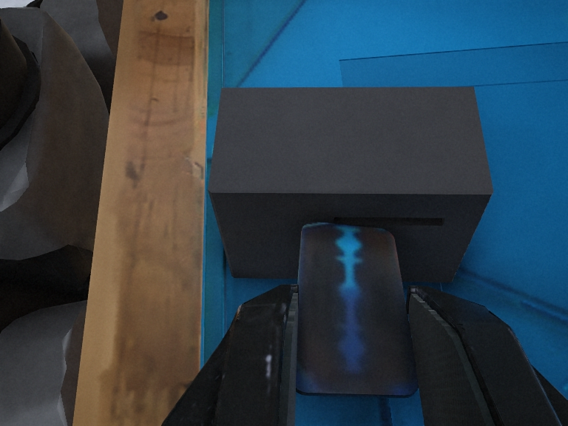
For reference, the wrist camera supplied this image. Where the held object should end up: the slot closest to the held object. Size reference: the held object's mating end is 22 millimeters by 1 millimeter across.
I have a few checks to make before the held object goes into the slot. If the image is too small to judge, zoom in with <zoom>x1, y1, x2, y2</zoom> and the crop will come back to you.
<zoom>160, 106, 480, 426</zoom>
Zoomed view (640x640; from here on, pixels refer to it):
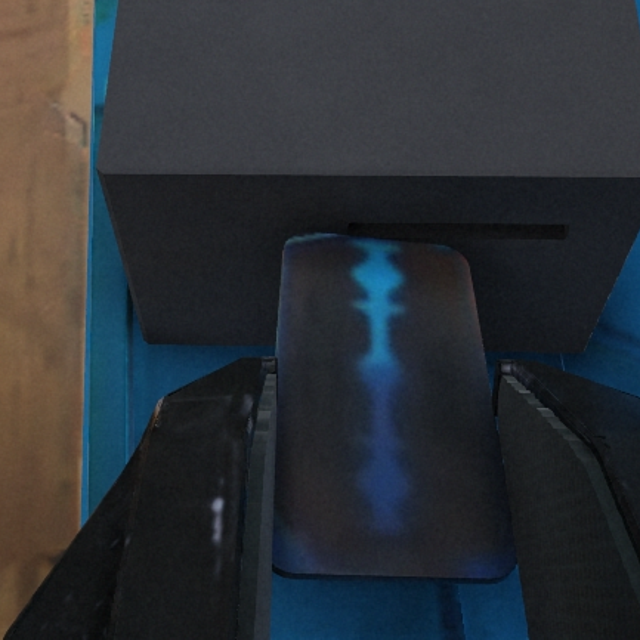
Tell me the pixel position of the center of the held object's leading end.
(376, 239)
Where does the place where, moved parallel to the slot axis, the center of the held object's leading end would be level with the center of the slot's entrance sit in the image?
(376, 232)
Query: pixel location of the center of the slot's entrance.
(457, 231)
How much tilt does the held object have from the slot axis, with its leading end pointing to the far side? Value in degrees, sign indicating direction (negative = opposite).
13
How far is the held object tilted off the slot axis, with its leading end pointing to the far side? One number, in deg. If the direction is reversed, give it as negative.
13
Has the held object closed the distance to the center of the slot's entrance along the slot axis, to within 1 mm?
Yes
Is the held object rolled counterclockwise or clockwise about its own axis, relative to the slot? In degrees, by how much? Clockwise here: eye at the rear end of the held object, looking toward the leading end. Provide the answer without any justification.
8° clockwise
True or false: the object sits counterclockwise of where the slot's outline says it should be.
False.
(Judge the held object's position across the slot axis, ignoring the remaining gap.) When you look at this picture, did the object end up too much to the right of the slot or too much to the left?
left
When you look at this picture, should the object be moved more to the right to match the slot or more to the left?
right
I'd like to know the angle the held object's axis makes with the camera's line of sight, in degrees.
46
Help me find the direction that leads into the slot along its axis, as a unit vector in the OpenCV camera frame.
[0.04, -0.85, 0.53]
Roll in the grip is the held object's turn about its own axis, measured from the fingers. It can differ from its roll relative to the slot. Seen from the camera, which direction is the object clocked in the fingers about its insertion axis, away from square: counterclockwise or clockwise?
clockwise
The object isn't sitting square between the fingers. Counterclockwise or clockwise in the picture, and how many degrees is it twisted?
Clockwise, 7°
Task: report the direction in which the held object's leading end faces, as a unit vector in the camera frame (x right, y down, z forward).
[0.06, -0.70, 0.71]
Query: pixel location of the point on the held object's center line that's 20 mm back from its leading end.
(380, 385)
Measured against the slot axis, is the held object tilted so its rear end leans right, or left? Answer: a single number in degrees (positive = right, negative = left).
1
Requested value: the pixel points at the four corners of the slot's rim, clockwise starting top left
(347, 222), (571, 224), (565, 239), (347, 237)
